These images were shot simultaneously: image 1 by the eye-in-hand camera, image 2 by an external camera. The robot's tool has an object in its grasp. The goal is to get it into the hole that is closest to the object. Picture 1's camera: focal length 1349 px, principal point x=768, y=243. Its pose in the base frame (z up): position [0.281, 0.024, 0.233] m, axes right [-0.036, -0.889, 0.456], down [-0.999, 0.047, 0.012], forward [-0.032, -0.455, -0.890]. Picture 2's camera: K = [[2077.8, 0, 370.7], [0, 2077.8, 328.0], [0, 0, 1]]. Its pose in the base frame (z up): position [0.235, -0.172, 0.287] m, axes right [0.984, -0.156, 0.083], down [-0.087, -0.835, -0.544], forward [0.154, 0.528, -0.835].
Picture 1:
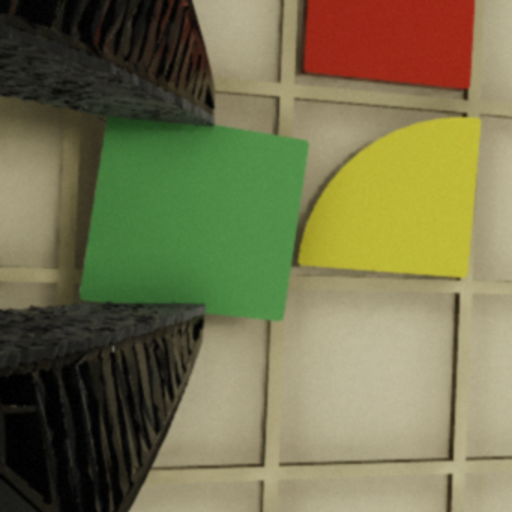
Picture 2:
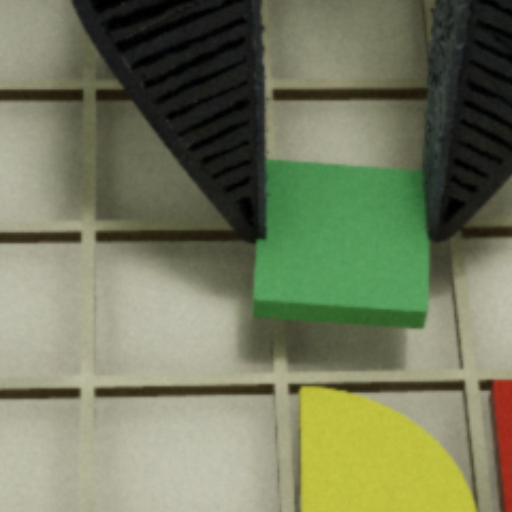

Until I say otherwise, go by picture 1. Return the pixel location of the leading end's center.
x=195, y=217

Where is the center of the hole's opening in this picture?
x=180, y=179

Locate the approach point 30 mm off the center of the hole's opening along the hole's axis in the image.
x=195, y=173

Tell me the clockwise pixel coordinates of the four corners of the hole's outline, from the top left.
x=81, y=78, x=281, y=95, x=273, y=275, x=72, y=269

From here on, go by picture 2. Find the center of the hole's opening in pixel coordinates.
x=370, y=298

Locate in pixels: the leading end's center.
x=341, y=251

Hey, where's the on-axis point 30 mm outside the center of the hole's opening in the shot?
x=386, y=186

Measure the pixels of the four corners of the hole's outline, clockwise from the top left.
x=278, y=228, x=449, y=226, x=464, y=370, x=286, y=372

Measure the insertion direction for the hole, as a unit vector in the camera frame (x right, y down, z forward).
[-0.08, 0.54, 0.84]

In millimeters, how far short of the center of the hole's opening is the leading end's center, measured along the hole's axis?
14.9 mm

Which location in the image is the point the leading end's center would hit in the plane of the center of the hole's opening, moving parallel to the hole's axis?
x=335, y=304

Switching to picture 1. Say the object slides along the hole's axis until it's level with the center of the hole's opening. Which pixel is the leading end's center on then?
x=187, y=218

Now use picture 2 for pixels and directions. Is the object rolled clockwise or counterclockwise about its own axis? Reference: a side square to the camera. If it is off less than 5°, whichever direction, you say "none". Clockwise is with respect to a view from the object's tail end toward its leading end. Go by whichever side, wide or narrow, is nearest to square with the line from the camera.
none

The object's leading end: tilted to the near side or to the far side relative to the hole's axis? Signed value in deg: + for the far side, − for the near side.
1

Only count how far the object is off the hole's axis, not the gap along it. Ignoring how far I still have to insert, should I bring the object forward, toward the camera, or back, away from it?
I should bring it back.

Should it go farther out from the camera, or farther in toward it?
Farther out from the camera, 2.3 mm.

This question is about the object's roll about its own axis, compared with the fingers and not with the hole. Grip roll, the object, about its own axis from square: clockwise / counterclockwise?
Clockwise

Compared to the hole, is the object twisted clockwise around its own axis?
Yes

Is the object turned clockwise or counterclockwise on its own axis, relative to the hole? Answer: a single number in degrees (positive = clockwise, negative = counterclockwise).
6

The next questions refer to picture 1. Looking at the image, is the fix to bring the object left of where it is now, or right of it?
The fix is to bring it left.

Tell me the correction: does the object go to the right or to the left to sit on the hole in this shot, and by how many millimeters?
To the left, 1.0 millimeters

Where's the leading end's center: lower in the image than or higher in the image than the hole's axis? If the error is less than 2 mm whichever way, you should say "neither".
Lower

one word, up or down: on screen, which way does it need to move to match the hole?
up
